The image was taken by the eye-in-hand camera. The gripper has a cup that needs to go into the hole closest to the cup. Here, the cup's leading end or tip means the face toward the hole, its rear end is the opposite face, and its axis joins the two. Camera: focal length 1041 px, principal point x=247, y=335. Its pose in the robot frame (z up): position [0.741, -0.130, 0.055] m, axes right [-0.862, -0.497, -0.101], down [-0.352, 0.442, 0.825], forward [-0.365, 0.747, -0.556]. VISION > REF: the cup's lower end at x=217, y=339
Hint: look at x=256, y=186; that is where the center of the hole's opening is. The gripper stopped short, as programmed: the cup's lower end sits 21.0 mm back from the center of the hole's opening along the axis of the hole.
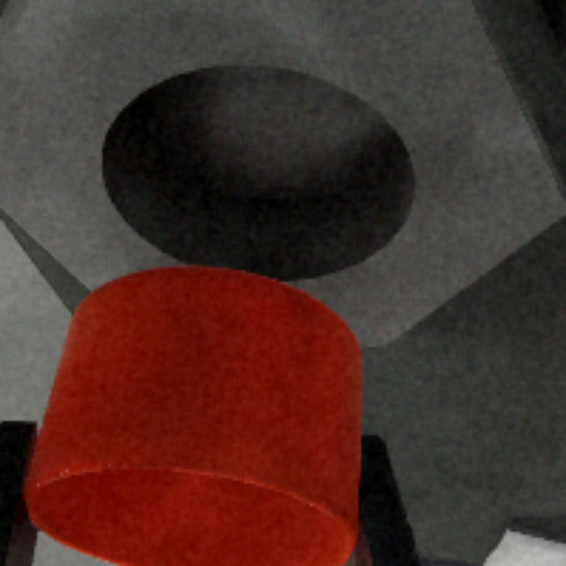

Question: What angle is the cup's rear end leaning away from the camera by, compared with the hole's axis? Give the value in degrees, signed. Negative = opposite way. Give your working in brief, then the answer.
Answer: Leading end at x=217, y=339
30 mm back along its center line: x=194, y=501
If it were straight, that would be at x=194, y=495
The difference has a component of 6.2 px away from the camera
At about 2.64 px/mm, that's 6.2 / 2.64 = 2.3 mm
Its rear end leans asin(2.3 / 30) = 4° that way, so its leading end points towards the camera
Final answer: 4
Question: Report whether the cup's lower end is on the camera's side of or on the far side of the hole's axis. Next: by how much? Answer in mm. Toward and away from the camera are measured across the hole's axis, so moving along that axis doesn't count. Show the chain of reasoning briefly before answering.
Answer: Leading end at x=217, y=339, hole at x=256, y=186
Gap along the axis ≈ 21.0 mm
Pushed straight in, it lands at x=230, y=246
Its miss has a component of 62.4 px away from the camera
Scale that way ≈ 3.62 px/mm
Offset = 62.4 / 3.62 = 17.2 mm
Final answer: 17.2 mm to the far side
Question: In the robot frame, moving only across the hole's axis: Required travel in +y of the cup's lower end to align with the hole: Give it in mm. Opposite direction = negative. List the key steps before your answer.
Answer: Move right ≈ 3.2 mm, along [-0.91, -0.42, 0.00]
Move away from the camera ≈ -17.2 mm, along [-0.42, 0.91, 0.00]
y: 3.2 × -0.42 + -17.2 × 0.91 = -17.0 mm
Final answer: -17.0
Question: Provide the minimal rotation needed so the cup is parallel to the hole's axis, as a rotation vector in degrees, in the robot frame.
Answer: [4, 2, 0]
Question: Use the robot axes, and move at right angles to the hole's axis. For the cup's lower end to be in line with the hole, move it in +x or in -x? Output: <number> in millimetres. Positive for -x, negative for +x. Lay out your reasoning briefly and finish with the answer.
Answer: Move right ≈ 3.2 mm, along [-0.91, -0.42, 0.00]
Move away from the camera ≈ -17.2 mm, along [-0.42, 0.91, 0.00]
x: 3.2 × -0.91 + -17.2 × -0.42 = 4.3 mm
Final answer: -4.3
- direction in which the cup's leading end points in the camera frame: [0.11, -0.87, 0.49]
